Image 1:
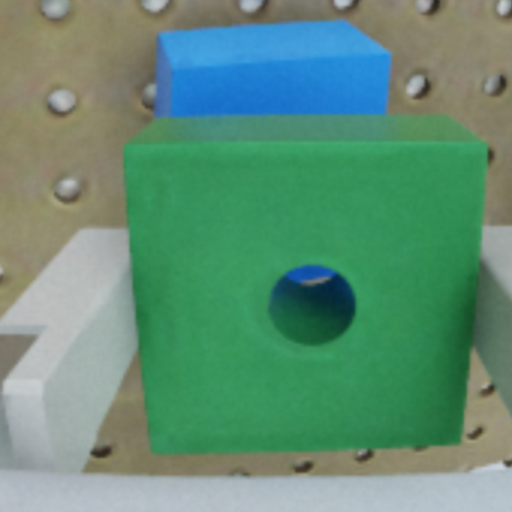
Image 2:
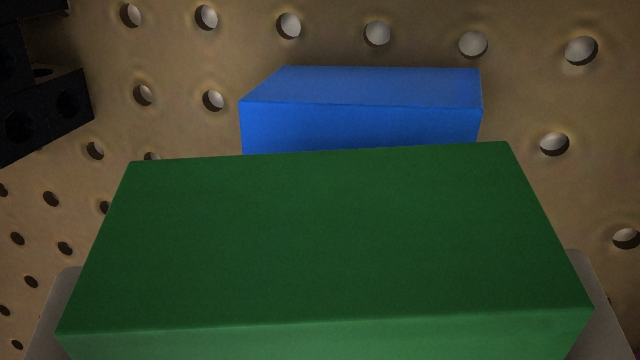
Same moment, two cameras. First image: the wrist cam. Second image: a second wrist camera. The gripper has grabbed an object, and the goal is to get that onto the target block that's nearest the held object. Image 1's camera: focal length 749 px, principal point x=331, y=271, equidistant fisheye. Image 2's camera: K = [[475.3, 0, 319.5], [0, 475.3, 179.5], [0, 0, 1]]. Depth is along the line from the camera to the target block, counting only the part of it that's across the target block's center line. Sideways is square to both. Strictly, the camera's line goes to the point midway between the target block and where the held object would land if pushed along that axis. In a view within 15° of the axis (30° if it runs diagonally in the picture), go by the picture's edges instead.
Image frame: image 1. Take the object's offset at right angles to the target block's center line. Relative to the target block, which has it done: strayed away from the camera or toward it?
away
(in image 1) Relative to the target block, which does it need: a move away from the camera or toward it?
toward
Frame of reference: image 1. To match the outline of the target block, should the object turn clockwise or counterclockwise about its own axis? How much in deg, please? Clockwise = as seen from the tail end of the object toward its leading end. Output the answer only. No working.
0°
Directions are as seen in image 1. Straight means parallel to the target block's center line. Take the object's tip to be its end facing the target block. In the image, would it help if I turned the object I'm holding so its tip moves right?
No
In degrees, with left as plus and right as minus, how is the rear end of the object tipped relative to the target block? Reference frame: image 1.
+8°
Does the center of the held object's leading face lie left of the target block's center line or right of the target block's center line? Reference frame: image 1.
Left
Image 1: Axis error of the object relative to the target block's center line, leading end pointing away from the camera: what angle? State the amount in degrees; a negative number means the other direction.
+19
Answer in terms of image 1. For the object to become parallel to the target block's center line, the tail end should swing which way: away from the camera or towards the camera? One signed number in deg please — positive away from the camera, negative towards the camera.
+19
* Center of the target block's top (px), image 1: x=275, y=184
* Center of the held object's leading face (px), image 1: x=304, y=254
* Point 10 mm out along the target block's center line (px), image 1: x=285, y=202
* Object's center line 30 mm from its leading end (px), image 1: x=306, y=309
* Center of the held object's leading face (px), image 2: x=320, y=266
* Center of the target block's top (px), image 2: x=347, y=218
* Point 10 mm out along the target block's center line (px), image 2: x=338, y=241
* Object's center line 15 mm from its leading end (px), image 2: x=322, y=333
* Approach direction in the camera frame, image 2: [0.26, -0.46, 0.85]
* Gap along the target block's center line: 25 mm
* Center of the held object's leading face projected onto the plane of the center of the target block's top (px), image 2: x=347, y=202
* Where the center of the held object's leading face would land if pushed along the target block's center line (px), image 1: x=274, y=201
